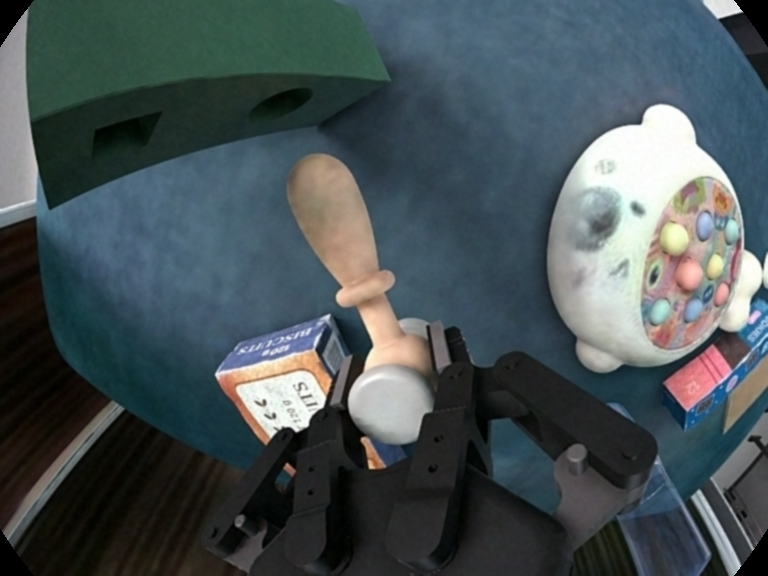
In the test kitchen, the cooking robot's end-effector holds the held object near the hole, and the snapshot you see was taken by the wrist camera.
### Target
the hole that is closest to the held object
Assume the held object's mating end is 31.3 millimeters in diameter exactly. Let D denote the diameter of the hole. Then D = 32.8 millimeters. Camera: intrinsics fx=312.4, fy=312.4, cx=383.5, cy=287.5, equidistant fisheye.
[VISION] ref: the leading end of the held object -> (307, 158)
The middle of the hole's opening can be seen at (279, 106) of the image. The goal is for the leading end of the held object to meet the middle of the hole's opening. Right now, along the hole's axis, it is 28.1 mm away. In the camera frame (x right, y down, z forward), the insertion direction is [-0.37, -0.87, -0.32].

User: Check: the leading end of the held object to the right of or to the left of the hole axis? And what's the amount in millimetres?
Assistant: Right, 2.3 mm
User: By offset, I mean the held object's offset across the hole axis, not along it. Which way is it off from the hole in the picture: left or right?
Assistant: Right
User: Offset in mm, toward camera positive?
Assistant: -4.2 mm
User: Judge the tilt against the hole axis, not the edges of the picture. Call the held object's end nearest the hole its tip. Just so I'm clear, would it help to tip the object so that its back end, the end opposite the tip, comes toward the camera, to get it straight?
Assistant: No
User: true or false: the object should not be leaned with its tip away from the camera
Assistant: true
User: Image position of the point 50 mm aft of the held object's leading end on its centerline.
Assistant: (350, 255)
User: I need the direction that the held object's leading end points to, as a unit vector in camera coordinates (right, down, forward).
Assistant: [-0.41, -0.91, -0.09]
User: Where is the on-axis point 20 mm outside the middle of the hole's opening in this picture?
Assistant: (295, 143)
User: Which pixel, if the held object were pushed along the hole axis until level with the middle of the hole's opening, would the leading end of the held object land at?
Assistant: (285, 106)
